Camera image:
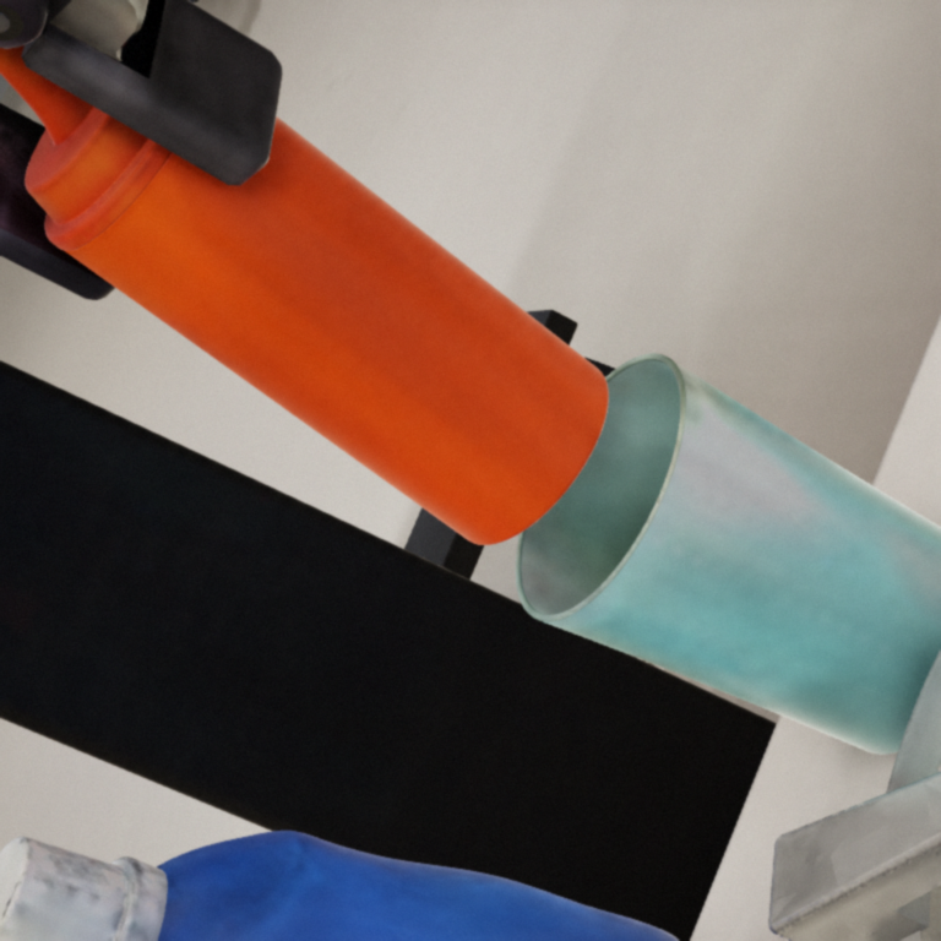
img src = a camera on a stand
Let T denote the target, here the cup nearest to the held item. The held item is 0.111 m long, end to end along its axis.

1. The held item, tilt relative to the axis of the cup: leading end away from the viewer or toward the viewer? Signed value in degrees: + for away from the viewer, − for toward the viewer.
3

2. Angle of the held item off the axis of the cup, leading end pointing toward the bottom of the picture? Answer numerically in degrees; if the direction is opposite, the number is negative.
9

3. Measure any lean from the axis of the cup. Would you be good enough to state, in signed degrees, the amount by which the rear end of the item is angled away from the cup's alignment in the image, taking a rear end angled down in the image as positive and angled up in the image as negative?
-9°

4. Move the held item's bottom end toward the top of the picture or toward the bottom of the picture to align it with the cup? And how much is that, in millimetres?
0.3 mm up

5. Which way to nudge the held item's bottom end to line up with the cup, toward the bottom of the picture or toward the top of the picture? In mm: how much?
0.3 mm up
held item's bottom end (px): [536, 456]
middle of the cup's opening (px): [596, 485]
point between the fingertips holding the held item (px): [193, 186]
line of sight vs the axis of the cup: 66°
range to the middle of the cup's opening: 44.4 cm
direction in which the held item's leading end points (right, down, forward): [0.73, 0.54, 0.41]
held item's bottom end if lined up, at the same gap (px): [535, 454]
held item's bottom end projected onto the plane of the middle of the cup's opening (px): [597, 487]
